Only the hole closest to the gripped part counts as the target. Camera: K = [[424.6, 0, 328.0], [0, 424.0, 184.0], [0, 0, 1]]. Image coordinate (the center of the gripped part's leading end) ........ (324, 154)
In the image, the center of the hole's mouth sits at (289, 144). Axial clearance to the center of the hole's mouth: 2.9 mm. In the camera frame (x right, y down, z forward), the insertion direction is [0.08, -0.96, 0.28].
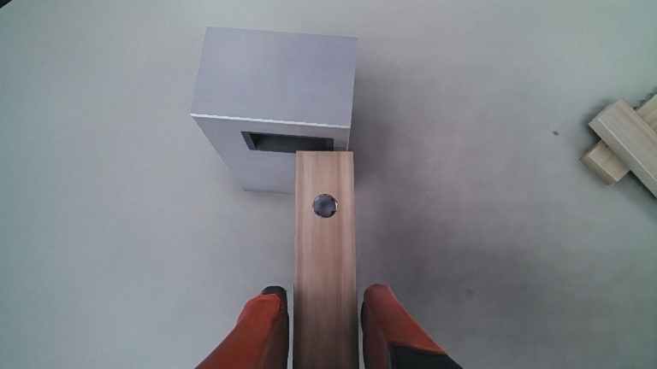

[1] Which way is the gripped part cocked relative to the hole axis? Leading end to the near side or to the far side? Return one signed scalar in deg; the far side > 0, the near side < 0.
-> +1
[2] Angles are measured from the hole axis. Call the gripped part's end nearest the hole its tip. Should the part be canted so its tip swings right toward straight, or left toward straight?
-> Right
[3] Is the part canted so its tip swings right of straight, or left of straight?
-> Left
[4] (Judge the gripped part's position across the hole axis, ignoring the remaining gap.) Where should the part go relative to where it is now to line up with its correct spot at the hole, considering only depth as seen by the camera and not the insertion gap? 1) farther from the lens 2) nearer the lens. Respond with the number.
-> 1
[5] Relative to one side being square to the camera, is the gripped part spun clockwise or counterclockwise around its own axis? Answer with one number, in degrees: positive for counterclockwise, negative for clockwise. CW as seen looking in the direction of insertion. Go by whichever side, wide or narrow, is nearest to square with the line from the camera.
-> -3
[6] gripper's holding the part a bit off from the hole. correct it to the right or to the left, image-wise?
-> to the left
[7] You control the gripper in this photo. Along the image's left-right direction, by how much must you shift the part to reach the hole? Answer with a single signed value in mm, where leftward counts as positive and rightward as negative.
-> +11.7 mm
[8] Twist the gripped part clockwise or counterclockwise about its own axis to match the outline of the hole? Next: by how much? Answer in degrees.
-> counterclockwise, 3°
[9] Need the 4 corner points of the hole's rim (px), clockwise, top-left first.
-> (249, 133), (325, 139), (325, 154), (255, 148)
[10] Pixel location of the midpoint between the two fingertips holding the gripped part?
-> (325, 313)
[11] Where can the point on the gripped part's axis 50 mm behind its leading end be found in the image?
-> (325, 316)
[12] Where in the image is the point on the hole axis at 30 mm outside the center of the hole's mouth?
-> (278, 235)
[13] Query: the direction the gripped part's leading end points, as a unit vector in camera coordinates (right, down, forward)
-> [-0.01, -0.95, 0.30]
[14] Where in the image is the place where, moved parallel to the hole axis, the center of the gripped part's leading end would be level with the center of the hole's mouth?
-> (325, 146)
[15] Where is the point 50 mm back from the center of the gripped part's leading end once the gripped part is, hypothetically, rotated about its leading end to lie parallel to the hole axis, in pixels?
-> (309, 316)
